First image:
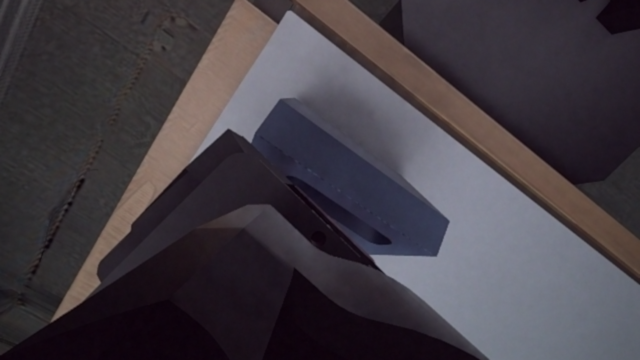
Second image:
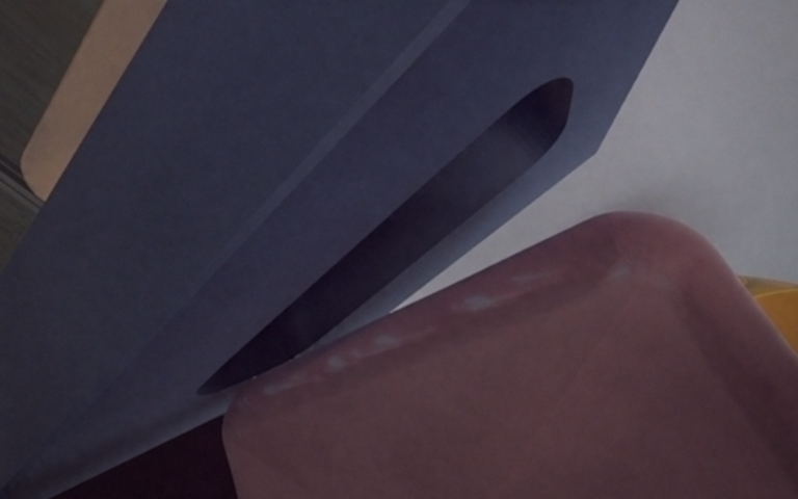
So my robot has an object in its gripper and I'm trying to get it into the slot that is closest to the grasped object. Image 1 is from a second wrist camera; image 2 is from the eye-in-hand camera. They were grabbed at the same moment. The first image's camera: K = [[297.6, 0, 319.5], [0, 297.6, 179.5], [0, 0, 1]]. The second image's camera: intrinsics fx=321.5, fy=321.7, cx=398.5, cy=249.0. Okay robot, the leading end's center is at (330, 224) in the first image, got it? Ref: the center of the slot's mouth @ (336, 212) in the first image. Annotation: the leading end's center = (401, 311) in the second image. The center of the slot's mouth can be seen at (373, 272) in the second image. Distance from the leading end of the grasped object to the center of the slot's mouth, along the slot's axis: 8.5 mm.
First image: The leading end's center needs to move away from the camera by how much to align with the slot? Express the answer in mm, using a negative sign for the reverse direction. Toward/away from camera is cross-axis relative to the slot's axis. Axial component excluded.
0.0

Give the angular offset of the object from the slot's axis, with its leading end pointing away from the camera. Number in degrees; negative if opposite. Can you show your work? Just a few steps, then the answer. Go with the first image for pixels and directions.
If it were straight, the object would be seen about 75° from end-on
It's seen about 68° from end-on
Its tail end leans 75 - 68 = 7° closer to the camera, so its leading end points farther from the camera
Final answer: 7

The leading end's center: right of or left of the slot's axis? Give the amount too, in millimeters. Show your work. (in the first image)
Leading end at (330, 224), slot at (336, 212)
Gap along the axis ≈ 8.5 mm
Pushed straight in, it lands at (336, 212)
Its miss has a component of 0.5 px right
Scale that way ≈ 1.6 px/mm
Offset = 0.5 / 1.6 = 0.3 mm
Final answer: 0.3 mm right

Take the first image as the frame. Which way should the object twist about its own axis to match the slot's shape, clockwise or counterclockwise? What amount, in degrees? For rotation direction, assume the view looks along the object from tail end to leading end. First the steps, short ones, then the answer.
Across its leading end, its midline runs from (289, 185) to (370, 262)
Matched to the slot, that would run from (290, 185) to (369, 262)
So it's rolled about 2° counterclockwise
Final answer: 2° clockwise

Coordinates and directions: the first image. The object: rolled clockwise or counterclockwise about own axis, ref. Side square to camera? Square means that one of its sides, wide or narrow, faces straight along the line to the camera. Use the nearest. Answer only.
clockwise
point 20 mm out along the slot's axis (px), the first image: (321, 240)
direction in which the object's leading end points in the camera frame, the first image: [0.59, -0.66, 0.46]
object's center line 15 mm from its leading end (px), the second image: (437, 401)
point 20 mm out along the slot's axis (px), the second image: (440, 372)
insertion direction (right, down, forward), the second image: [-0.56, -0.79, 0.27]
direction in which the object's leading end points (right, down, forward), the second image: [-0.37, -0.89, 0.28]
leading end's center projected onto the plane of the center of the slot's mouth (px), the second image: (374, 271)

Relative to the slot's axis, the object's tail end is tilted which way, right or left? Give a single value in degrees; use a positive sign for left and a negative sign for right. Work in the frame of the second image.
12
